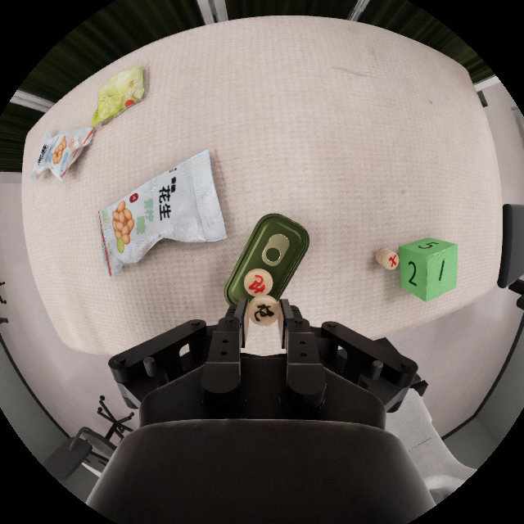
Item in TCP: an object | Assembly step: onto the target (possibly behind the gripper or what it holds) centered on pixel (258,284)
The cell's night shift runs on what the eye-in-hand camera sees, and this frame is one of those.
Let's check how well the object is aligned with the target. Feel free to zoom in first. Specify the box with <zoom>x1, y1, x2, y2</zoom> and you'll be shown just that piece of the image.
<zoom>190, 250, 290, 350</zoom>
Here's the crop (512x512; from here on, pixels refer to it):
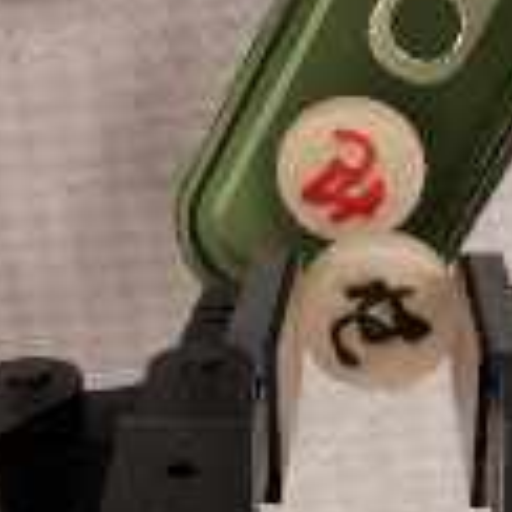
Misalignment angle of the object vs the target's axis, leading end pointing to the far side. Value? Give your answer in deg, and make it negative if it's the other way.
2
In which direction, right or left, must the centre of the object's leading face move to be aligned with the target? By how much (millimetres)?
5.3 mm left
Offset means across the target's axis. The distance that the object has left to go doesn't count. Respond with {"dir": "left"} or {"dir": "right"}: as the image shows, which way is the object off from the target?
{"dir": "right"}
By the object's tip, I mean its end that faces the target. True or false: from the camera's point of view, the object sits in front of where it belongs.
False
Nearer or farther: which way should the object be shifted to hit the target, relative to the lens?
Nearer
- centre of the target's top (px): (349, 179)
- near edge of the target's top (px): (352, 110)
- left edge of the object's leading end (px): (302, 294)
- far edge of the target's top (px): (347, 245)
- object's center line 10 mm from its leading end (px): (378, 325)
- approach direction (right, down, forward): [0.01, -0.23, 0.97]
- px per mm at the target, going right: 6.1
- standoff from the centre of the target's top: 14.6 mm
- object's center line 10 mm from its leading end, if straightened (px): (377, 327)
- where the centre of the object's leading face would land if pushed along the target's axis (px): (378, 260)
